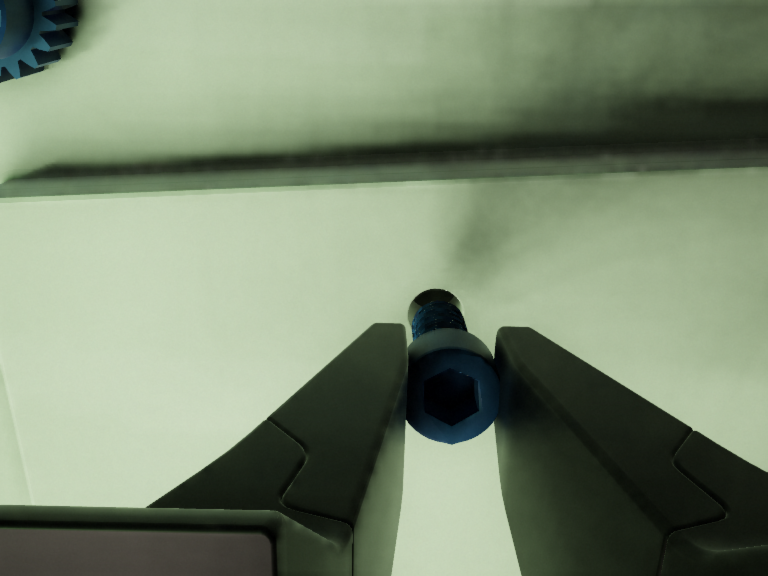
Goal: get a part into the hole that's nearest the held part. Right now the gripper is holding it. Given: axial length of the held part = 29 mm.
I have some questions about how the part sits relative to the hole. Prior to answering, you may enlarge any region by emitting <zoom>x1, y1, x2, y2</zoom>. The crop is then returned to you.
<zoom>330, 220, 600, 490</zoom>
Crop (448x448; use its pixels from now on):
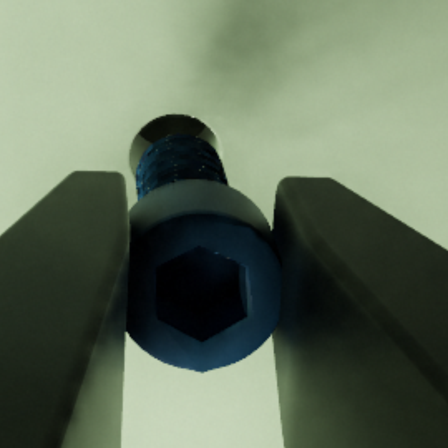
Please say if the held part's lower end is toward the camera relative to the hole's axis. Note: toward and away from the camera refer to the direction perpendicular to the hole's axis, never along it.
yes
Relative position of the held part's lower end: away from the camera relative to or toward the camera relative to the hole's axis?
toward
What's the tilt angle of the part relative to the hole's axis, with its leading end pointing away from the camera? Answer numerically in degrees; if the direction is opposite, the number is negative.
5
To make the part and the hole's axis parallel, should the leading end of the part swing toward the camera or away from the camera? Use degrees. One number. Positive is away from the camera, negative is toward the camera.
-5
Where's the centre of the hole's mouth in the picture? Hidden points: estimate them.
(175, 157)
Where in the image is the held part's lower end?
(179, 174)
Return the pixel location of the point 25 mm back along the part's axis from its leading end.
(196, 277)
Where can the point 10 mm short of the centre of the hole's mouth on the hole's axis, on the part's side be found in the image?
(180, 197)
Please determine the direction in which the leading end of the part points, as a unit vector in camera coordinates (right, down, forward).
[0.01, -0.27, 0.96]
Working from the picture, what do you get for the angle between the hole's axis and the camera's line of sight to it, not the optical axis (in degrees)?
22°
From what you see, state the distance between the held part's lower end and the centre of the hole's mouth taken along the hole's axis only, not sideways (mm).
10.0 mm
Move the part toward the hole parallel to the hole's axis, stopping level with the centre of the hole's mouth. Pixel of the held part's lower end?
(174, 134)
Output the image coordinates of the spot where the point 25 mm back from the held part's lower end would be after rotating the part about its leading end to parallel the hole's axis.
(195, 302)
